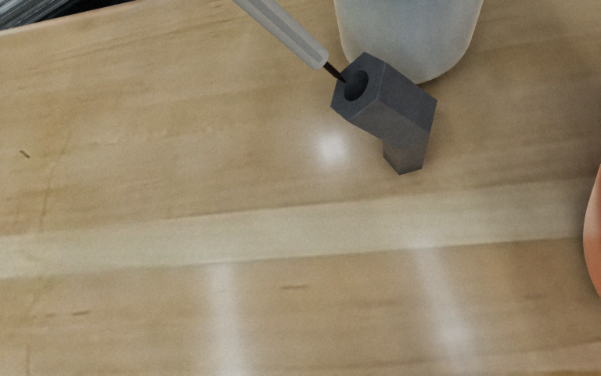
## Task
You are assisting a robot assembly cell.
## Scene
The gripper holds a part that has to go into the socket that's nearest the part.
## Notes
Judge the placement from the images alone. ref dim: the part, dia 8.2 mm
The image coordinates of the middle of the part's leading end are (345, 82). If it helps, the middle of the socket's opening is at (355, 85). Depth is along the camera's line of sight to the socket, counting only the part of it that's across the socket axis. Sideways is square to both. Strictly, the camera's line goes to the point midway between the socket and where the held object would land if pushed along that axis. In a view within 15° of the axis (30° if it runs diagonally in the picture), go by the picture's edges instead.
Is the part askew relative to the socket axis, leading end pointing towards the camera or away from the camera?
Away
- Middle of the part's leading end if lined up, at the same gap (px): (351, 83)
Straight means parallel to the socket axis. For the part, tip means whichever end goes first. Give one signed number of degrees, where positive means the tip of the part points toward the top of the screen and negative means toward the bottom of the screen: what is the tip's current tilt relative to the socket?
-7
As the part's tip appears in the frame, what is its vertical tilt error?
Tip tilted down
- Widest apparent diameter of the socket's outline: 34 px
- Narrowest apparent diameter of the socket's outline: 20 px
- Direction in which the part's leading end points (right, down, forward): [0.65, 0.31, 0.69]
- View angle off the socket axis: 52°
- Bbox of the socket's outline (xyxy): [343, 70, 368, 101]
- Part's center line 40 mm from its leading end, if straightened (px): (260, 29)
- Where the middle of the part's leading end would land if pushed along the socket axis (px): (349, 84)
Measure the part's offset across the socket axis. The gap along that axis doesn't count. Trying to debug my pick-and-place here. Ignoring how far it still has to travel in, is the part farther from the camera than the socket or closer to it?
Farther
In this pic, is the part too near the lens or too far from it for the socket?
Too far
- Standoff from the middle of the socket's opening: 2.5 mm
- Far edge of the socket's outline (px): (347, 80)
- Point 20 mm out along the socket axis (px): (317, 61)
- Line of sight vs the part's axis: 49°
